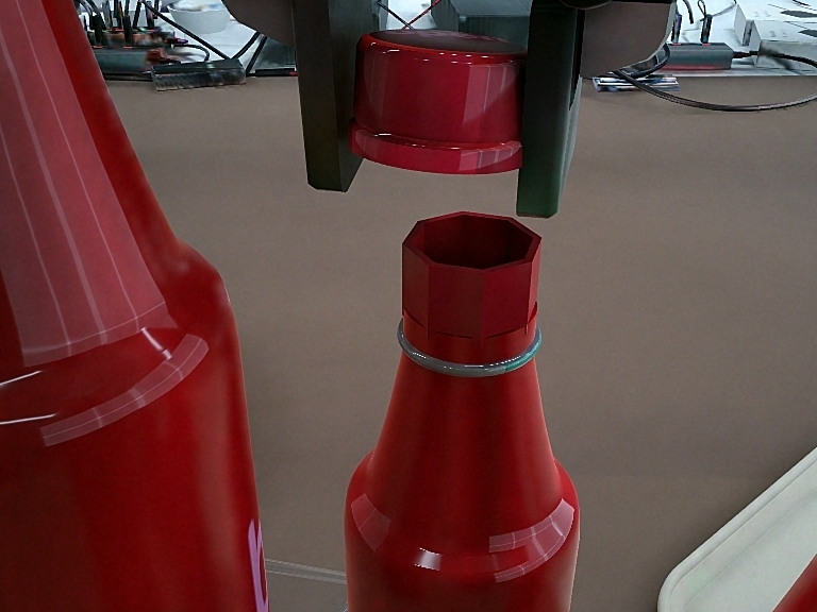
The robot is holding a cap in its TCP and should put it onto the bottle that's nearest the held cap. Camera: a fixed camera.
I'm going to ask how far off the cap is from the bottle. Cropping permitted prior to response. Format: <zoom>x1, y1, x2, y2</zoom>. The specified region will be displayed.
<zoom>260, 0, 590, 330</zoom>
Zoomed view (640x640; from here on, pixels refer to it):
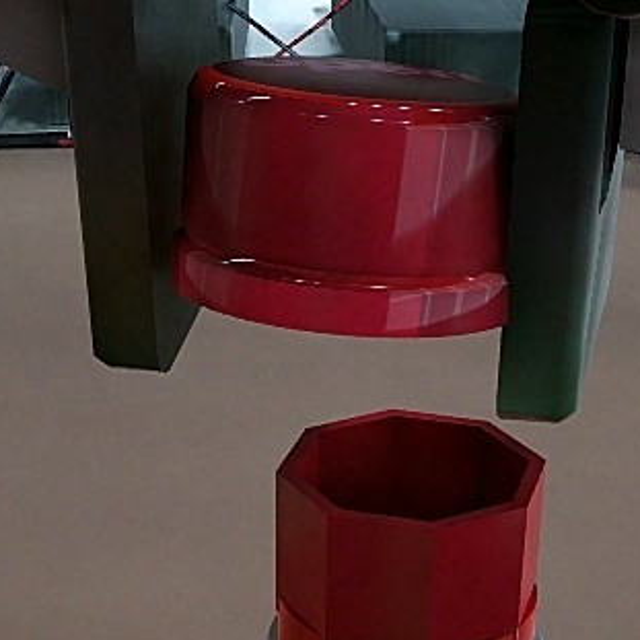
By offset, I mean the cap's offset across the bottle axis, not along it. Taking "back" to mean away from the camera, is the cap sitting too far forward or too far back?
too far forward
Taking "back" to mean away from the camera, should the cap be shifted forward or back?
back
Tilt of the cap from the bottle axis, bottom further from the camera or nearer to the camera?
Nearer
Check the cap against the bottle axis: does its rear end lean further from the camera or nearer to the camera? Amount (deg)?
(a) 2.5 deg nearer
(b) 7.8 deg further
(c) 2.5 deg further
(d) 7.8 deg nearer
b
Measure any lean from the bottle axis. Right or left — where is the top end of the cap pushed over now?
It is pushed over to the right.
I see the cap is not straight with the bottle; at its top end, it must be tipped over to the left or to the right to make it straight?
It must be tipped to the left.
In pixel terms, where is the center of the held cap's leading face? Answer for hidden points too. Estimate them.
[344, 291]
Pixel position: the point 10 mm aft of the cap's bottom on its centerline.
[355, 171]
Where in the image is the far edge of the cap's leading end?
[347, 255]
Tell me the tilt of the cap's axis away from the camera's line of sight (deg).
77.0
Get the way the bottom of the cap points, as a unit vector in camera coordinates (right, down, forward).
[-0.08, 0.92, 0.39]
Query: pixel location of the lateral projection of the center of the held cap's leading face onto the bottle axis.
[419, 290]
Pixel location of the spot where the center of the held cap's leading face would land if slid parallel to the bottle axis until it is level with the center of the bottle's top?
[340, 467]
